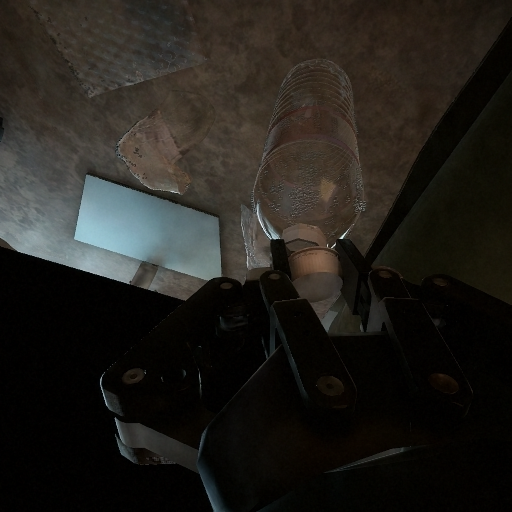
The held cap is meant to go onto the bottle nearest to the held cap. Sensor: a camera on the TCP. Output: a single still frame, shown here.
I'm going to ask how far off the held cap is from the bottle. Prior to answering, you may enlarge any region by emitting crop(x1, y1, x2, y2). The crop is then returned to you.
crop(240, 190, 380, 330)
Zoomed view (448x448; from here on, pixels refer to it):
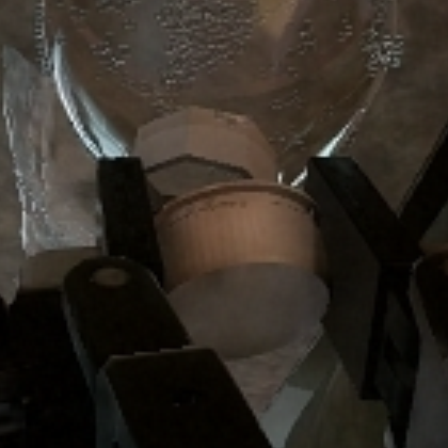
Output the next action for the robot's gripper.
Tilt the held cap's rear end 14.1° left and 3.7° closer to the camera, pivoting on its leading end. Move the held cap 5.2 mm left. Then guide it straight on.
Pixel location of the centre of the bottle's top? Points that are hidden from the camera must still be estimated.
[195, 209]
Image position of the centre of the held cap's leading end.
[226, 240]
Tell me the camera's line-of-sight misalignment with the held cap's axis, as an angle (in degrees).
54.5°
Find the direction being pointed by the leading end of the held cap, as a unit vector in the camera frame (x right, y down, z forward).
[-0.09, -0.78, 0.62]
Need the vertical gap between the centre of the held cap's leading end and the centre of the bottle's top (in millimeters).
5.8 mm
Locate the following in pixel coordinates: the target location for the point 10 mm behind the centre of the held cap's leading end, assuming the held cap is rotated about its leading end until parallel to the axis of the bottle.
[222, 291]
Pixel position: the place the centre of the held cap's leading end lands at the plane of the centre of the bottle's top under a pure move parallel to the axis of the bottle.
[227, 213]
